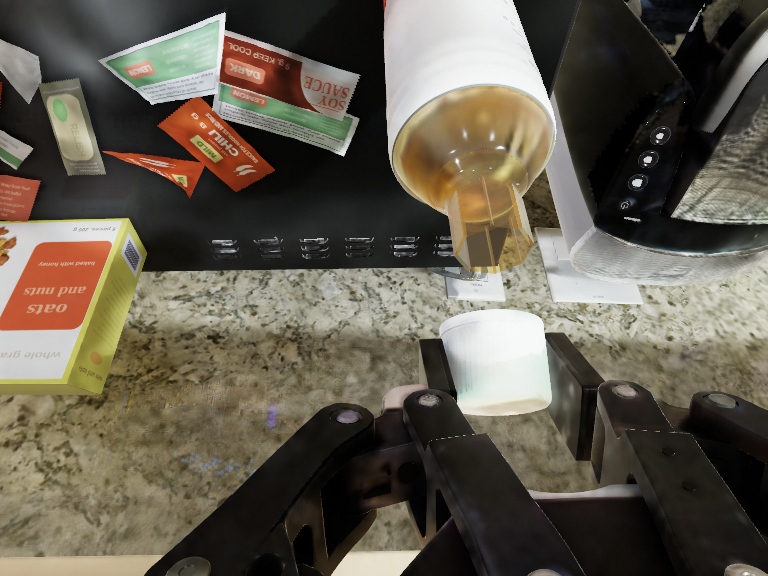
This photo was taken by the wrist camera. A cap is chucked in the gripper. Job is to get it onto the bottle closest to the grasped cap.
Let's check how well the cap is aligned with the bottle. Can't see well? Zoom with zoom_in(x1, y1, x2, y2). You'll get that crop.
zoom_in(320, 180, 630, 490)
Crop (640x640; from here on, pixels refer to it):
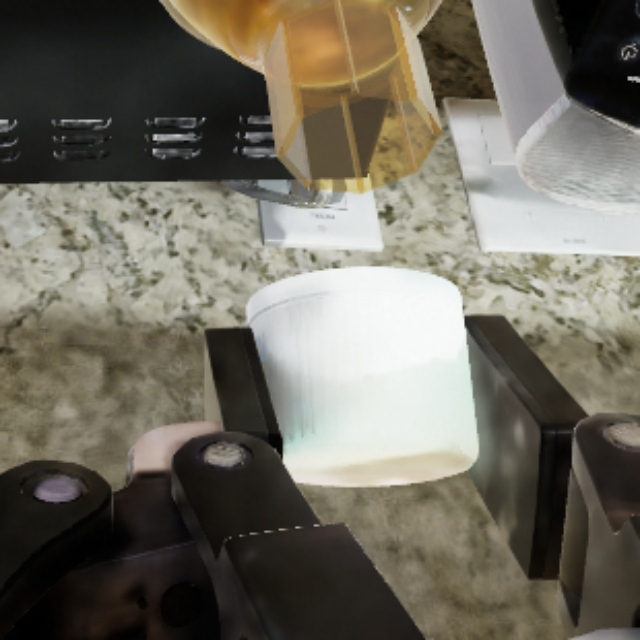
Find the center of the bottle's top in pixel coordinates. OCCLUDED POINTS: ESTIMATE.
(358, 145)
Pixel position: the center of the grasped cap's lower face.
(351, 303)
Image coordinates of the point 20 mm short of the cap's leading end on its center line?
(360, 435)
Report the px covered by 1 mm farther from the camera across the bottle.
3.8
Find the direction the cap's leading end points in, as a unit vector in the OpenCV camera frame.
[0.02, -0.91, 0.41]
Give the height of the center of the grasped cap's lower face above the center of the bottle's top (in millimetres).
28.4 mm
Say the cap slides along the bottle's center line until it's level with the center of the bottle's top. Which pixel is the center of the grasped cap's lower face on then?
(324, 159)
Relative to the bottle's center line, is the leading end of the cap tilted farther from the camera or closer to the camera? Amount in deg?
closer, 11 degrees
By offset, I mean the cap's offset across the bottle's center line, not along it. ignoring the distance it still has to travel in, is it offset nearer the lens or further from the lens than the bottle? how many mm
further from the lens, 1.8 mm
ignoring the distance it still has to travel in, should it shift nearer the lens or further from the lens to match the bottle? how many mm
nearer the lens, 1.8 mm
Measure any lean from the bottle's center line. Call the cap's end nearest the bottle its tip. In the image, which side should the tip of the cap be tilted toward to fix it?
Left
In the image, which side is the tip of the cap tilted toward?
Right
